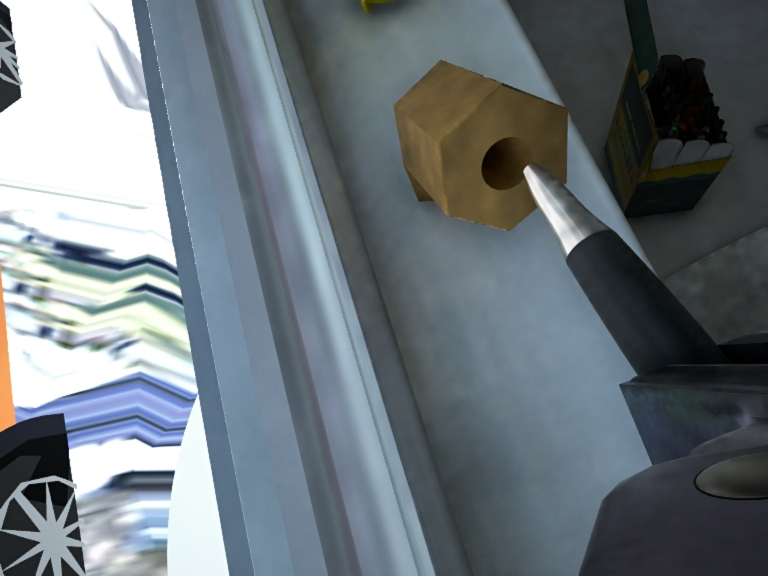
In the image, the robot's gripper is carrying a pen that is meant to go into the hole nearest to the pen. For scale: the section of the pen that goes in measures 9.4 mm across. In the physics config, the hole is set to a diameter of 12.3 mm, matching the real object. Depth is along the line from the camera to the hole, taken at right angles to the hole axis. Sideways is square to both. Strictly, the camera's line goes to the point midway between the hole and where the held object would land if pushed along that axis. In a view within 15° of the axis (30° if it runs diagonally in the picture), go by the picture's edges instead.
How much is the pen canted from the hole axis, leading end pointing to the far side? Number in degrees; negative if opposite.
-17
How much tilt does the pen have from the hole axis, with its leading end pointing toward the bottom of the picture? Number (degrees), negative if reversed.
-14
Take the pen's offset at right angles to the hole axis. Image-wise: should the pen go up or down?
Down
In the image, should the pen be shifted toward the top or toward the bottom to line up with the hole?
Toward the bottom
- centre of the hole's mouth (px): (506, 164)
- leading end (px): (530, 169)
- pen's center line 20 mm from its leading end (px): (580, 235)
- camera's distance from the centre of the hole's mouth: 12.1 cm
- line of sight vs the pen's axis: 52°
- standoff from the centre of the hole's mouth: 10 mm
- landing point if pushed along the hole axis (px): (508, 155)
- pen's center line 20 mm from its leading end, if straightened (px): (583, 203)
